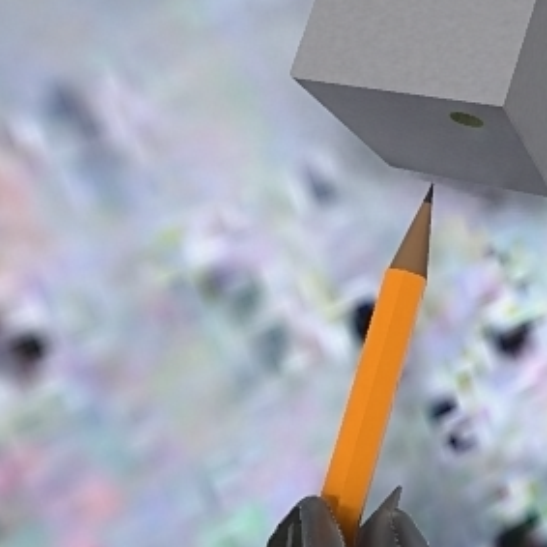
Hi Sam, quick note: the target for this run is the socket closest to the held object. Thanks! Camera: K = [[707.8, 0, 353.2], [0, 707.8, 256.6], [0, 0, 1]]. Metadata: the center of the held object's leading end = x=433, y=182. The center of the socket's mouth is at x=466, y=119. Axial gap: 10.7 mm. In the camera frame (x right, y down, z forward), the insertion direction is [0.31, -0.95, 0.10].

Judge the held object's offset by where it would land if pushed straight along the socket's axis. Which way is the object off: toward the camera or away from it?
Away from the camera, 4.8 mm.
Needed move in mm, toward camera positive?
4.8 mm
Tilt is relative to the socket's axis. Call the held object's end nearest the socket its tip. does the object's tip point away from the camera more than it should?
yes
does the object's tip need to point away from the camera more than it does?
no
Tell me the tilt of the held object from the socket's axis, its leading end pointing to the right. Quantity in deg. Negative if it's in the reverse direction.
-2
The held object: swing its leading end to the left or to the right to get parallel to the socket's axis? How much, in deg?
Right, 2 degrees
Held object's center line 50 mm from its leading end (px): x=351, y=471
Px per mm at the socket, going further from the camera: 2.0
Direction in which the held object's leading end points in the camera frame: [0.28, -0.94, 0.19]
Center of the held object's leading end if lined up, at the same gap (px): x=447, y=179
